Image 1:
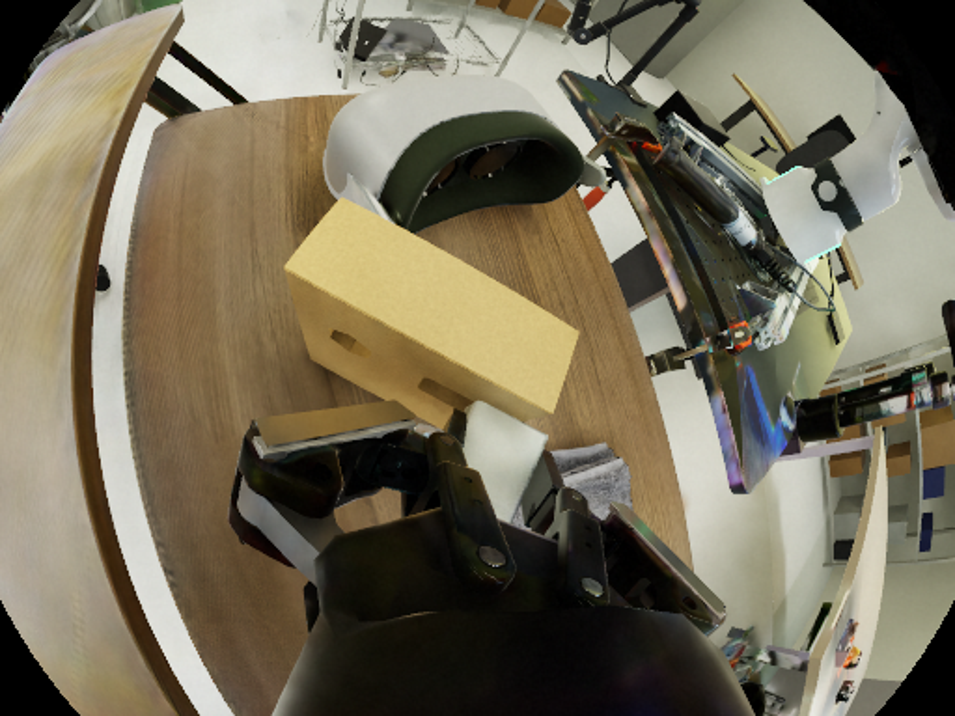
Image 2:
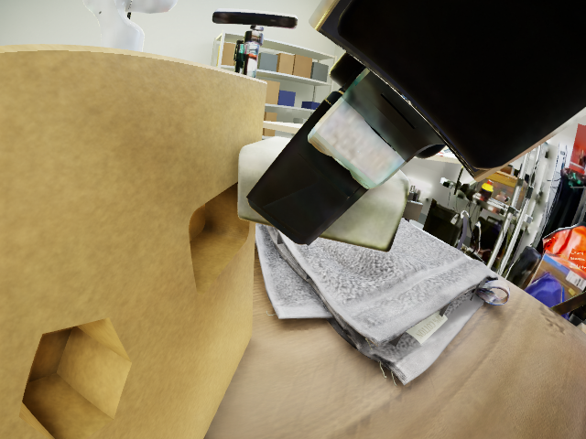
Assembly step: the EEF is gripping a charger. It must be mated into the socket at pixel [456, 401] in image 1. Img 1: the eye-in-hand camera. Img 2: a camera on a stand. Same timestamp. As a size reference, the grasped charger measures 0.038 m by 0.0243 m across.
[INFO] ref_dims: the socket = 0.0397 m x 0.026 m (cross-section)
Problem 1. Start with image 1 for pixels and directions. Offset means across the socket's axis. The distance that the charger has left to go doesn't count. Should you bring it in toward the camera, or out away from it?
Out away from it
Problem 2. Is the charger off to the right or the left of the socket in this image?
The right
